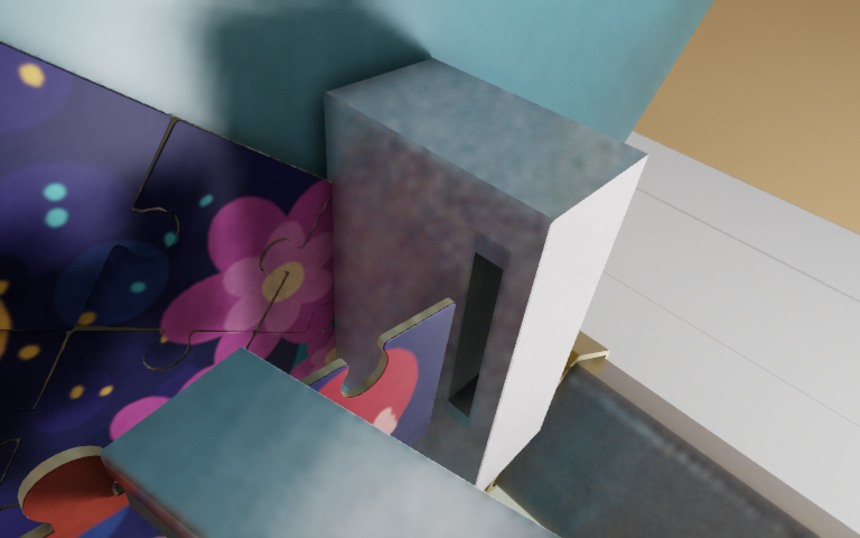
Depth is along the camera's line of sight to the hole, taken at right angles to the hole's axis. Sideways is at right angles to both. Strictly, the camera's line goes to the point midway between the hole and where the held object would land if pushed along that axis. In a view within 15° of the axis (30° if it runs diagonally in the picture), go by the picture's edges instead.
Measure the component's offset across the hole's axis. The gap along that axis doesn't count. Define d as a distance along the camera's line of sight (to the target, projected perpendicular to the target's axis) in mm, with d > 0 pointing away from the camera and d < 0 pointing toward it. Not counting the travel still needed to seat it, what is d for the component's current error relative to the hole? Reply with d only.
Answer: 4

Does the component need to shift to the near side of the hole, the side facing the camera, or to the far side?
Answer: near

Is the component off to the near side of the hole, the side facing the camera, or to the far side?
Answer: far

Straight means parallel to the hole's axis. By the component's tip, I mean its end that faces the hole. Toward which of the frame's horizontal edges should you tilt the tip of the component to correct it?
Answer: Toward the top edge

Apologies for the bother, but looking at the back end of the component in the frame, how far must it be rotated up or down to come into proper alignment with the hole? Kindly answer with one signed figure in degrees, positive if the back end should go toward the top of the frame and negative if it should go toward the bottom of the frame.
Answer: -5°
